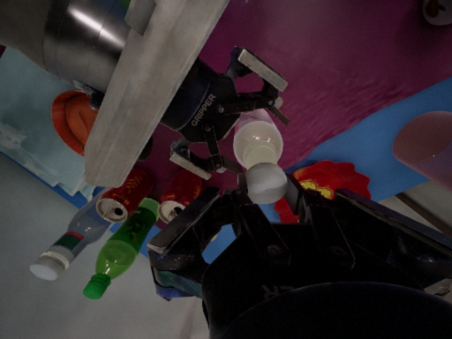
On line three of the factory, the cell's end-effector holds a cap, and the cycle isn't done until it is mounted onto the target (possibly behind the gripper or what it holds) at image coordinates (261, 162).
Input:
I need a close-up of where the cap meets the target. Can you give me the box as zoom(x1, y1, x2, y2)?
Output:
zoom(220, 130, 320, 230)
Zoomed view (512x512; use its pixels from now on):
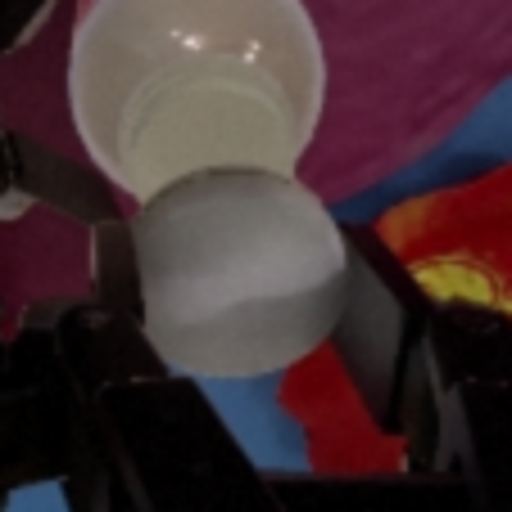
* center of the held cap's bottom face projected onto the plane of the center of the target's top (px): [208, 181]
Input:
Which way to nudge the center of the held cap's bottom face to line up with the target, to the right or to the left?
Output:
right
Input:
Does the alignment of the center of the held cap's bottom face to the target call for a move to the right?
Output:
yes
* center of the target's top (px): [212, 167]
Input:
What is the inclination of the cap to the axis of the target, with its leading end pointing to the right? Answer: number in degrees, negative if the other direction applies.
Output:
0.4
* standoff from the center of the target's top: 32 mm
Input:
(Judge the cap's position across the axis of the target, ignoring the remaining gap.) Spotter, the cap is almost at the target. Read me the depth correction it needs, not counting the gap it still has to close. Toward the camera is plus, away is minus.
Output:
+3 mm
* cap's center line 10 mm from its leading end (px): [234, 288]
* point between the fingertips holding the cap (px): [224, 265]
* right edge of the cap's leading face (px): [335, 233]
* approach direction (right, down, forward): [0.06, -0.47, 0.88]
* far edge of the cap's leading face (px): [249, 341]
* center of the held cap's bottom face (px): [227, 258]
